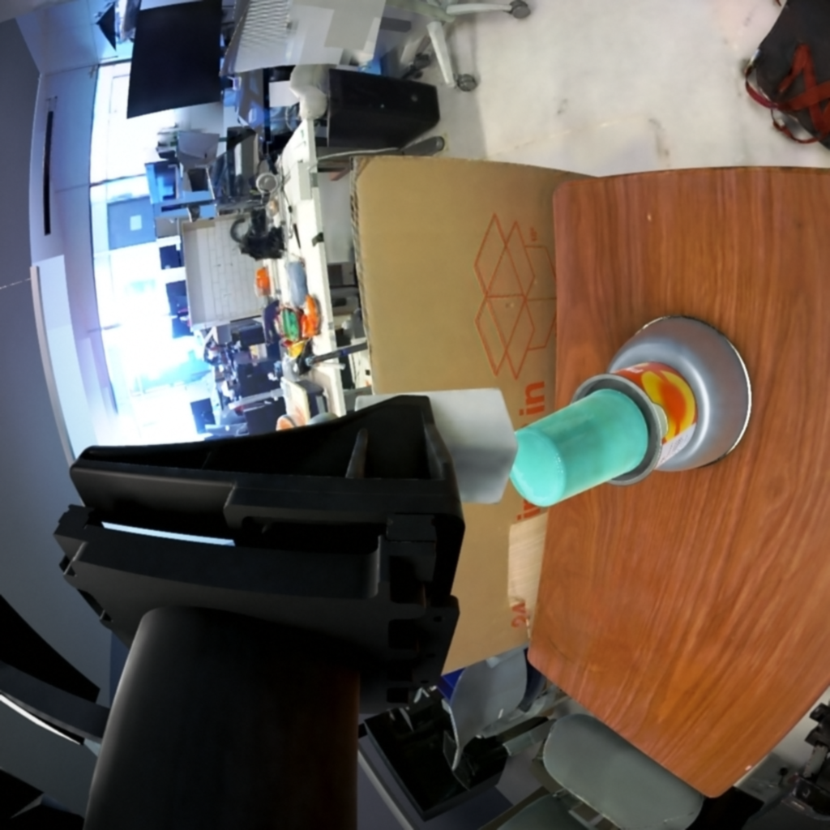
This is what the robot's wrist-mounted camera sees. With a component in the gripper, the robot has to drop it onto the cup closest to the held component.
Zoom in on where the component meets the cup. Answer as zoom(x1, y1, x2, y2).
zoom(440, 370, 670, 600)
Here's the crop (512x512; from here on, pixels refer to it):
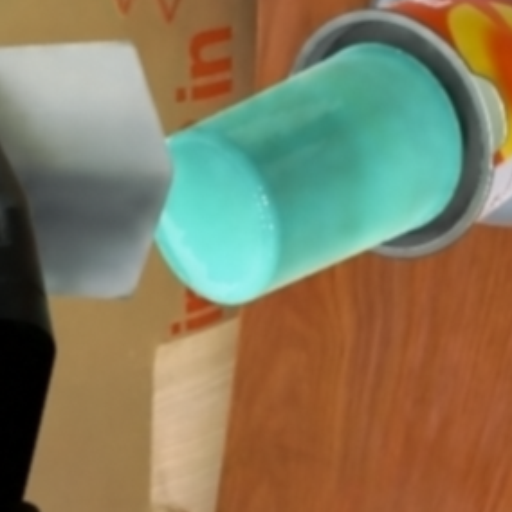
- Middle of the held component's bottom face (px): (133, 170)
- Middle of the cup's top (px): (204, 220)
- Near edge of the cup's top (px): (266, 198)
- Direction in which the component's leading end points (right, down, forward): [1.00, 0.01, 0.08]
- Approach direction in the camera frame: [0.85, -0.23, 0.48]
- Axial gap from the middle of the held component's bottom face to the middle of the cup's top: 21.5 mm
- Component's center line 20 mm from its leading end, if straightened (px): (48, 200)
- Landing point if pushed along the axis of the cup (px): (213, 140)
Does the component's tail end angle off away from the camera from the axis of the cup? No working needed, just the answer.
Yes
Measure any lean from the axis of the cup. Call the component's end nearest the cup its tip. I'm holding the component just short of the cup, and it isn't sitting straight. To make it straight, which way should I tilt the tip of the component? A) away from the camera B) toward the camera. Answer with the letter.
A
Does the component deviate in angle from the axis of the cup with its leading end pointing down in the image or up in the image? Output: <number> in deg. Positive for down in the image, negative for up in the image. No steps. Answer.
20
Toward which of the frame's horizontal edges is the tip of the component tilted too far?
Toward the bottom edge
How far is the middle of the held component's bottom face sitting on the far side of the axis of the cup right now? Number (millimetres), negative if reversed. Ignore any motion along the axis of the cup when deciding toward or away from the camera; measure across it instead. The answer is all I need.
-11.2
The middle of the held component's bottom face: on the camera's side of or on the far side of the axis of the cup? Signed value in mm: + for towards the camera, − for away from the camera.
11.2
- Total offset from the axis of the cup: 18.2 mm
